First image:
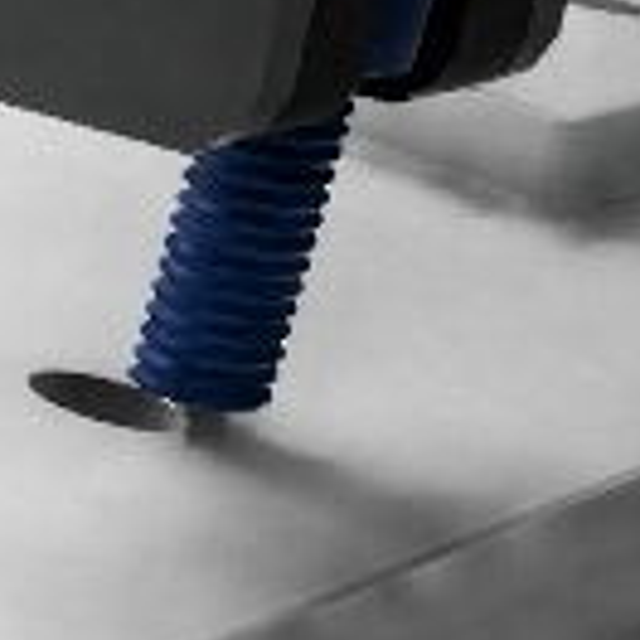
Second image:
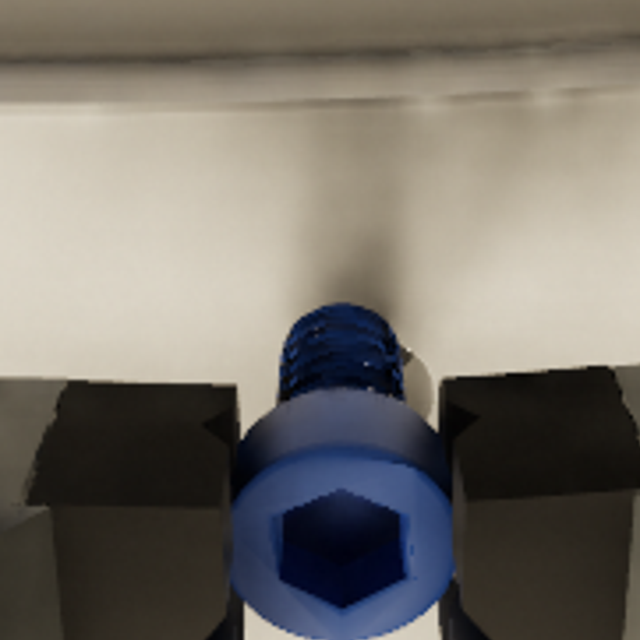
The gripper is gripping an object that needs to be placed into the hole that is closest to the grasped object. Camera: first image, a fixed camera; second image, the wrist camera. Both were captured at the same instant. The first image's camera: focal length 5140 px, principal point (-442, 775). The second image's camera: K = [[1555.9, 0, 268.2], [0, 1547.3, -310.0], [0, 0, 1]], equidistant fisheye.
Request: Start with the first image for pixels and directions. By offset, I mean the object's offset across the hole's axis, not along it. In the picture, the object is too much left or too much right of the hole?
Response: Too much right
